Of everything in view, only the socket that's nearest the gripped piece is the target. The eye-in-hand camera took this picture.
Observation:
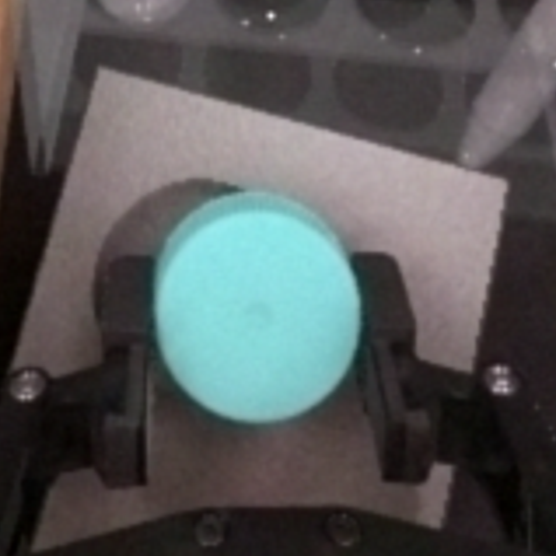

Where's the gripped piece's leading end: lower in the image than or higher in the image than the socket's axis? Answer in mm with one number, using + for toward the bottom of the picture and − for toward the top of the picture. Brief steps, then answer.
Leading end at [252, 293], socket at [199, 289]
Gap along the axis ≈ 12.2 mm
Pushed straight in, it lands at [247, 283]
Its miss has a component of 6.2 px toward the top of the picture
Scale that way ≈ 5.62 px/mm
Offset = 6.2 / 5.62 = 1.1 mm
Answer: -1.1
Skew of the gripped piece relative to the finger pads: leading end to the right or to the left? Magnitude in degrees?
Left, 1°
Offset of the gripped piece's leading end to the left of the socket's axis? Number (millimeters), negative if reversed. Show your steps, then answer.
Leading end at [252, 293], socket at [199, 289]
Gap along the axis ≈ 12.2 mm
Pushed straight in, it lands at [247, 283]
Its miss has a component of 47.9 px to the right
Scale that way ≈ 5.31 px/mm
Offset = 47.9 / 5.31 = 9.0 mm
Answer: -9.0
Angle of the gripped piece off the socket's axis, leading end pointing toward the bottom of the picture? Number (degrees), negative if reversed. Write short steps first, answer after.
Leading end at [252, 293]
10 mm back along its center line: [256, 311]
If it were straight, that would be at [258, 303]
The difference has a component of 8.1 px toward the bottom of the picture
At about 6.4 px/mm, that's 8.1 / 6.4 = 1.3 mm
Its rear end leans asin(1.3 / 10) = 7° that way, so its leading end points toward the top of the picture
Answer: -7
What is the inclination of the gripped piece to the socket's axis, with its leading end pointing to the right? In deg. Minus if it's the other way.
+1
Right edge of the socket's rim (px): [306, 289]
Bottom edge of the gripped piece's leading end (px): [253, 397]
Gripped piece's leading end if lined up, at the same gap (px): [201, 300]
